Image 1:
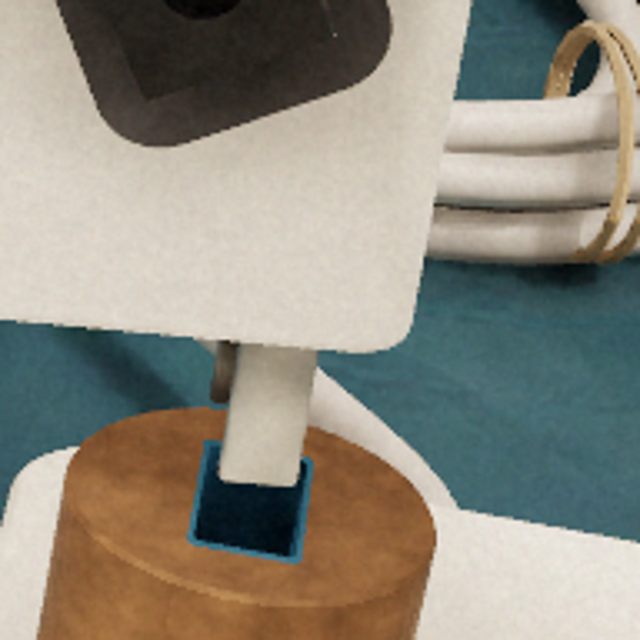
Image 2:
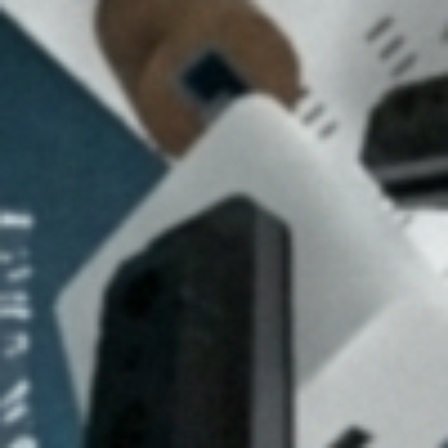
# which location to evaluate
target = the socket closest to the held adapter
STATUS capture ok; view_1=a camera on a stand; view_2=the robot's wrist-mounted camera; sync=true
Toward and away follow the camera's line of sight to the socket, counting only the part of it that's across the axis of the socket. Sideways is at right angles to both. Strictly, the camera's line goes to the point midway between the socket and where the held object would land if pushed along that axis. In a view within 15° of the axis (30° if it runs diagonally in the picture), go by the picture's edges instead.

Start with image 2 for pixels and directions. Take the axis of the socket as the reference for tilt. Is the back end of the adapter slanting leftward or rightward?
It slants leftward.

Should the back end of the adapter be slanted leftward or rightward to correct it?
It should be slanted rightward.

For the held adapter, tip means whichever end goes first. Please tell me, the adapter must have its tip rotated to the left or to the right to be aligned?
To the left.

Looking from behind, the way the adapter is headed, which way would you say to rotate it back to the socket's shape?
Clockwise.

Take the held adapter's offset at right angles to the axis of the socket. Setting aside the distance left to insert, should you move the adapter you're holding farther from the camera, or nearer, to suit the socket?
Nearer
